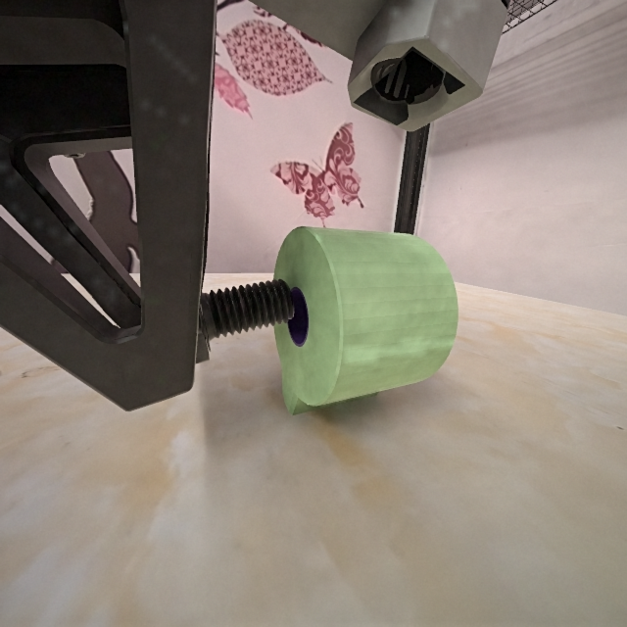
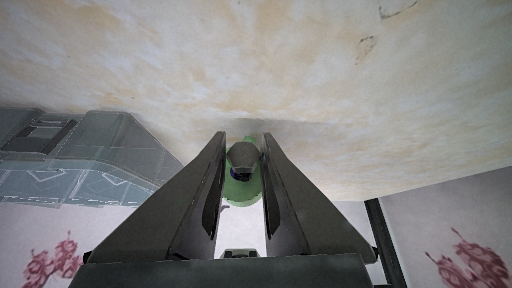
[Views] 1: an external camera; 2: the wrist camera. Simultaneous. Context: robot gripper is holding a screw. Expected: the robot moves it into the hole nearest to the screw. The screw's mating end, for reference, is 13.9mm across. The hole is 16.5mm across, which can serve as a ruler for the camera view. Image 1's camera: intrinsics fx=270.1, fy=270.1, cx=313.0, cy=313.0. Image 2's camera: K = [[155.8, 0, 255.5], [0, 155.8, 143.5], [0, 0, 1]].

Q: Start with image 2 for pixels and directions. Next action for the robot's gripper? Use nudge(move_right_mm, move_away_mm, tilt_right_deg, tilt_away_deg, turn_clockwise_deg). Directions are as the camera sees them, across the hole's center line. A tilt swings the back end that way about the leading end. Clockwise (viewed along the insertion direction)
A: nudge(-3.3, 5.5, -3, -8, 0)
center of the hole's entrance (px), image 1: (296, 316)
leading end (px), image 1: (287, 299)
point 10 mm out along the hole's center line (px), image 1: (263, 319)
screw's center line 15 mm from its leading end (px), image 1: (238, 308)
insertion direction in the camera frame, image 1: [0.91, -0.07, 0.42]
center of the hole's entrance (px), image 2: (240, 170)
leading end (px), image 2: (245, 175)
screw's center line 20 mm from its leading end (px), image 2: (244, 163)
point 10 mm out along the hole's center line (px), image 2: (239, 166)
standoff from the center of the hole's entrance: 1 mm
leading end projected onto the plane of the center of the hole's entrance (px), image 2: (245, 175)
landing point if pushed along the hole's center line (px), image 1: (291, 299)
